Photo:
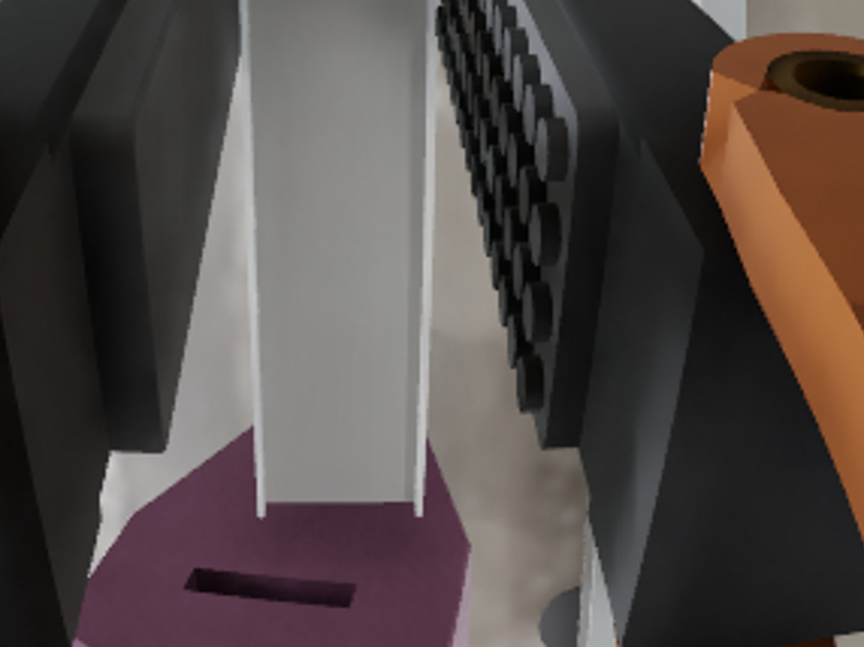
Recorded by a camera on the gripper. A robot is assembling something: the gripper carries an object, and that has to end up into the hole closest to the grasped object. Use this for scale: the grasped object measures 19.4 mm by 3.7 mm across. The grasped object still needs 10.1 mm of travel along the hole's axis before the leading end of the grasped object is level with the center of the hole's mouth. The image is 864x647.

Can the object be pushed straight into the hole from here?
No. Tilt the object's back end 6.1 degrees away from the camera, pivoting on its leading end. Turn it 11.6 degrees clockwise, as seen from its back end. Shift the object 9 mm left and 2 mm toward the camera. Then slide it straight in.
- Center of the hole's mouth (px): [269, 588]
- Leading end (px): [340, 508]
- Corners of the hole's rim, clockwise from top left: [194, 567], [357, 584], [349, 608], [182, 589]
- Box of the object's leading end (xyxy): [258, 497, 422, 517]
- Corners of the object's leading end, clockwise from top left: [259, 498], [420, 497], [422, 516], [258, 517]
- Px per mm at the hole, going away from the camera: 4.7
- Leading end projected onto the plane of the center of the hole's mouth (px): [342, 574]
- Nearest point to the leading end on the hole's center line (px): [264, 521]
